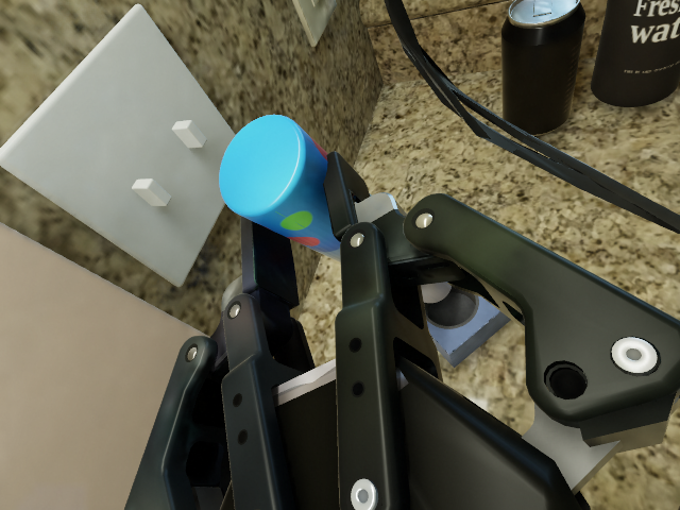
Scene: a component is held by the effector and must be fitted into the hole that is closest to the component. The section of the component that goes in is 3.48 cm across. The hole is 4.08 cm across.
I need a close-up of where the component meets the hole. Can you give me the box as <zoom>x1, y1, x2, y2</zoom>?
<zoom>370, 230, 510, 370</zoom>
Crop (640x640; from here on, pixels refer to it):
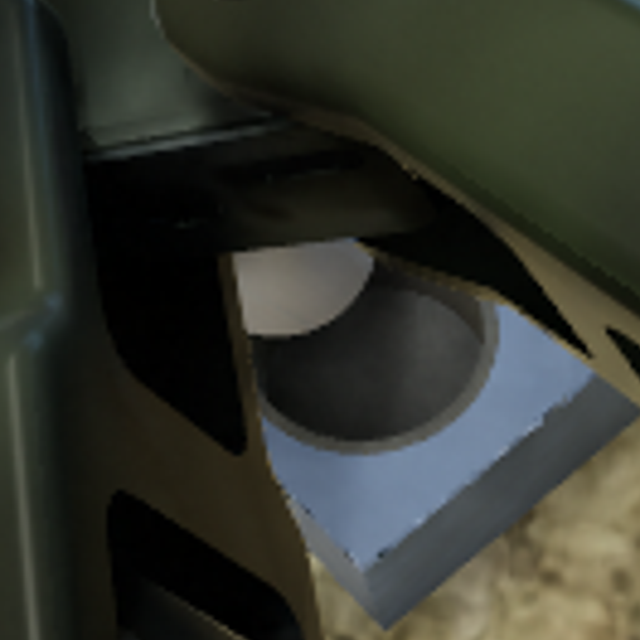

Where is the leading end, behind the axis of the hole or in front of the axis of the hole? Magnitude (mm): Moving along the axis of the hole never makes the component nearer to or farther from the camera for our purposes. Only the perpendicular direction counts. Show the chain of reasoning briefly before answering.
Leading end at [279, 239], hole at [360, 331]
Gap along the axis ≈ 9.6 mm
Pushed straight in, it lands at [288, 264]
Its miss has a component of 83.2 px away from the viewer
Scale that way ≈ 5.07 px/mm
Offset = 83.2 / 5.07 = 16.4 mm
Final answer: 16.4 mm behind

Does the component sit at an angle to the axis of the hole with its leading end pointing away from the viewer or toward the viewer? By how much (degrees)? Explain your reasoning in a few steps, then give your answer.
Leading end at [279, 239]
10 mm back along its center line: [264, 230]
If it were straight, that would be at [270, 212]
The difference has a component of 14.2 px toward the viewer
At about 5.06 px/mm, that's 14.2 / 5.06 = 2.8 mm
Its top leans asin(2.8 / 10) = 16° that way, so its leading end points away from the viewer
Final answer: 16 deg away

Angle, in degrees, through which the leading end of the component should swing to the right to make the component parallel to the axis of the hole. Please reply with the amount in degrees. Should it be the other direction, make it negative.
-11

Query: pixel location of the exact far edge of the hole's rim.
[329, 233]

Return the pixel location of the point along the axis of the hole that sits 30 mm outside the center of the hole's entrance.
[337, 250]

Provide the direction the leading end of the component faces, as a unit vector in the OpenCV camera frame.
[0.46, 0.22, 0.86]

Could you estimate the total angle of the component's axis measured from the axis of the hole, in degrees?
20

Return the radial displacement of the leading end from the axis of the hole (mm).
18.5
